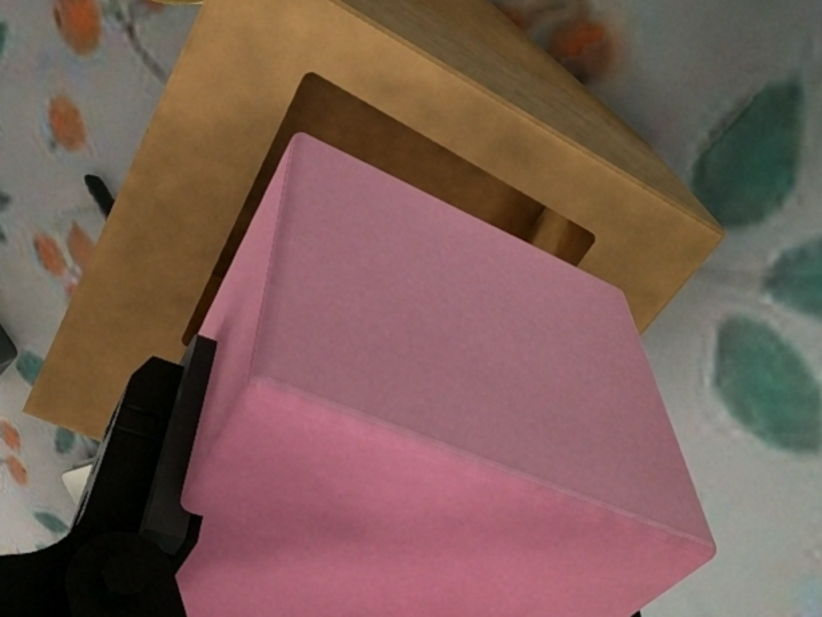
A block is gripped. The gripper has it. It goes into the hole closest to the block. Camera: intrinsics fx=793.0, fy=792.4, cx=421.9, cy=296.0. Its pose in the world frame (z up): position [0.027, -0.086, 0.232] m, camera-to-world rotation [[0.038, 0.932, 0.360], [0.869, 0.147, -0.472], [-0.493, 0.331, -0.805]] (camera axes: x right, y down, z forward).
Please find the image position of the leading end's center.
x=387, y=336

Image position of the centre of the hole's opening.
x=382, y=289

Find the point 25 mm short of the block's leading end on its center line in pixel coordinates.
x=386, y=431

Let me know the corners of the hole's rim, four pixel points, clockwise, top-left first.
x=309, y=70, x=605, y=237, x=437, y=455, x=168, y=339

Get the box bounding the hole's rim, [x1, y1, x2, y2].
[168, 70, 605, 455]

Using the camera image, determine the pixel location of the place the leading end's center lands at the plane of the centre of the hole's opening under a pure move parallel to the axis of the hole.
x=386, y=288

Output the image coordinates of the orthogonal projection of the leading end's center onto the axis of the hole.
x=382, y=337

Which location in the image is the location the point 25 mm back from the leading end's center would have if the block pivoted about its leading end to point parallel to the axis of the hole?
x=388, y=412

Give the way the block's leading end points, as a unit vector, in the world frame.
[-0.33, -0.48, -0.81]

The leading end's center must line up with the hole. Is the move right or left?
left

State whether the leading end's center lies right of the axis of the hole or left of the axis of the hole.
right

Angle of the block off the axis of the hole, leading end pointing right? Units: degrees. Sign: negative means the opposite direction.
0.9

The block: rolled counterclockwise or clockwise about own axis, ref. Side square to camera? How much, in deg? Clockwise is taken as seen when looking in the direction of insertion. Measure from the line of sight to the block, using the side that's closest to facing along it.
28.7° clockwise

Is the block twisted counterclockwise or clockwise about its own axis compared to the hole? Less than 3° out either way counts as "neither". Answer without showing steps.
neither

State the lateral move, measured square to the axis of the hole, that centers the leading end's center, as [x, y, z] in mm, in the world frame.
[0.3, -0.9, 0.5]

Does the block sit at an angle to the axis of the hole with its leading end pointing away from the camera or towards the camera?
towards

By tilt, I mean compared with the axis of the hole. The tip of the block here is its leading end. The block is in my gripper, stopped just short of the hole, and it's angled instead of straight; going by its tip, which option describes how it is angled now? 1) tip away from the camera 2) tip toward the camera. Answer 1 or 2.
2

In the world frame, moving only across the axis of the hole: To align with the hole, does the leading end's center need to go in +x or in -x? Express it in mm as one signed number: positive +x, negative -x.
0.3
